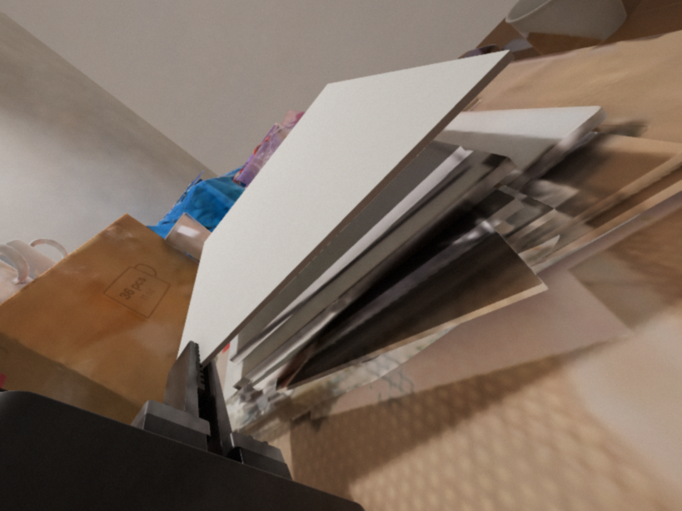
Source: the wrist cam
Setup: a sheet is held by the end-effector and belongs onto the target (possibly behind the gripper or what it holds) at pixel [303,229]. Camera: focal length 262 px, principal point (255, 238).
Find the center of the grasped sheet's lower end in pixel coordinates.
(270, 205)
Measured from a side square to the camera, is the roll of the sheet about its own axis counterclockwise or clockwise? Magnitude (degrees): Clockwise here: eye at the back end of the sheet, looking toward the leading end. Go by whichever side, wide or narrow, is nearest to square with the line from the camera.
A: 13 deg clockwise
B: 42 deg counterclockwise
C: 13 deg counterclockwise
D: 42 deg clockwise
A
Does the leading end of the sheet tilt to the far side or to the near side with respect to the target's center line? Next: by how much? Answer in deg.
6 deg to the far side
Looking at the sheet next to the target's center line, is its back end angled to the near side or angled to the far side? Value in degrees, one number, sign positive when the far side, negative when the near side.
-6
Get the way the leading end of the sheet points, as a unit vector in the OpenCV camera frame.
[0.79, 0.52, 0.33]
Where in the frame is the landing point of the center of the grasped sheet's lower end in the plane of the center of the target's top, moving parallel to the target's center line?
(314, 239)
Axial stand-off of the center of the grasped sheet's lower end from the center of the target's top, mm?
47.2 mm
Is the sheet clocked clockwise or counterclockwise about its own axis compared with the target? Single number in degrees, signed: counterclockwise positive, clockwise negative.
+1
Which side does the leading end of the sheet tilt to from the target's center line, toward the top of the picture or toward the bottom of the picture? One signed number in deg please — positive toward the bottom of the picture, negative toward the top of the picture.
-1
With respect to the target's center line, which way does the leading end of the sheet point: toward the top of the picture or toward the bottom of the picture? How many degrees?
1 deg up
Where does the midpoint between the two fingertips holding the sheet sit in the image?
(191, 361)
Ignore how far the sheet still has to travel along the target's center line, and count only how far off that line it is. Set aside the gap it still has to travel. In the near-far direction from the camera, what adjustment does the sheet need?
Move it farther from the camera.
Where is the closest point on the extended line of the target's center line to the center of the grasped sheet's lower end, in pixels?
(264, 199)
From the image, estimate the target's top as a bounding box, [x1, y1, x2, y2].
[227, 129, 461, 362]
